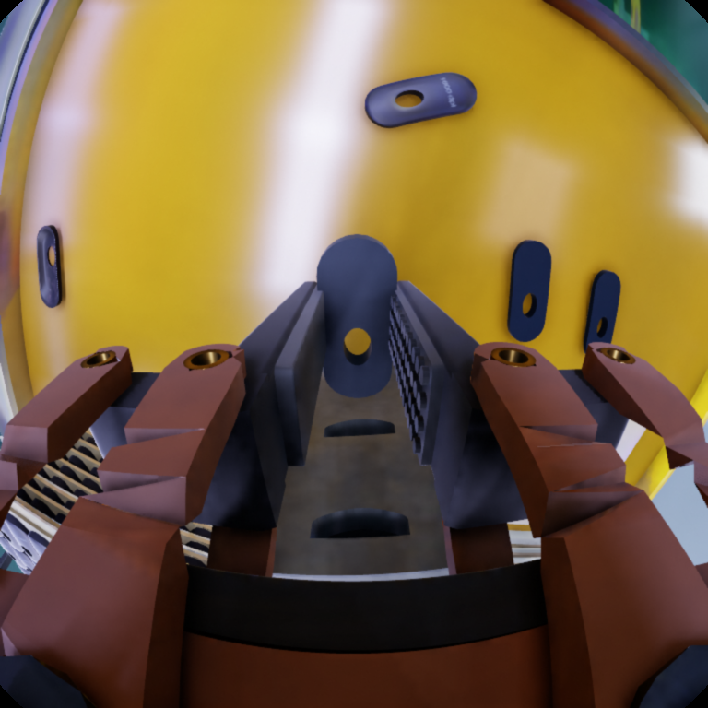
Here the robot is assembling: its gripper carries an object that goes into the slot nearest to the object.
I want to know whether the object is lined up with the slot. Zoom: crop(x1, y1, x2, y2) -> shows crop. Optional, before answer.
crop(190, 180, 540, 530)
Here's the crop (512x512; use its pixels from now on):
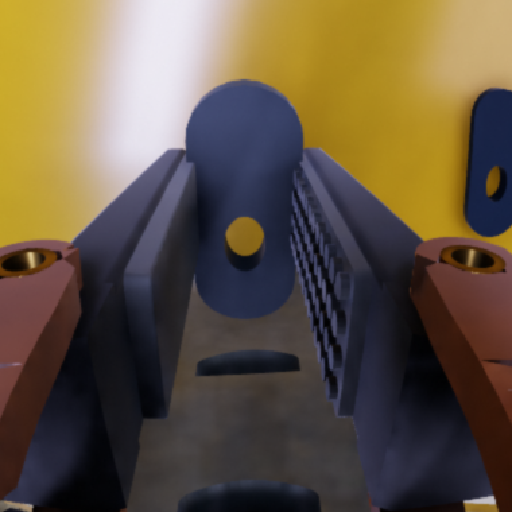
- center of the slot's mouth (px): (247, 361)
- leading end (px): (245, 311)
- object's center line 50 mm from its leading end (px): (244, 115)
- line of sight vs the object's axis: 50°
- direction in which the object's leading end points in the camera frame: [0.01, 0.83, 0.55]
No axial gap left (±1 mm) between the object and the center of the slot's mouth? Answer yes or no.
no
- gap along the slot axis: 17 mm
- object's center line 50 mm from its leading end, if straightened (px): (229, 107)
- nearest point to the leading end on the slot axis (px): (243, 308)
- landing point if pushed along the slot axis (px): (249, 365)
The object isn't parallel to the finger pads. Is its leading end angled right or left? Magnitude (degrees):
0°
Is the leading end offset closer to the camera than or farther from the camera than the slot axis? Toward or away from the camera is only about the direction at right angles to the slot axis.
closer
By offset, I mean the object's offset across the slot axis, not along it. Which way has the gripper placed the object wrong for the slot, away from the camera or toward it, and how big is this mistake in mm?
Toward the camera, 2 mm.
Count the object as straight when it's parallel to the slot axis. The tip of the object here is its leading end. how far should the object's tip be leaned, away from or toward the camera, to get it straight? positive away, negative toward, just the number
-10°
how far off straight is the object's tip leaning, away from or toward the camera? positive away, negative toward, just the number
+10°
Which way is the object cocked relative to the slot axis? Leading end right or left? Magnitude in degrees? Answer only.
left, 3°
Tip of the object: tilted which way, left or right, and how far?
3° to the left
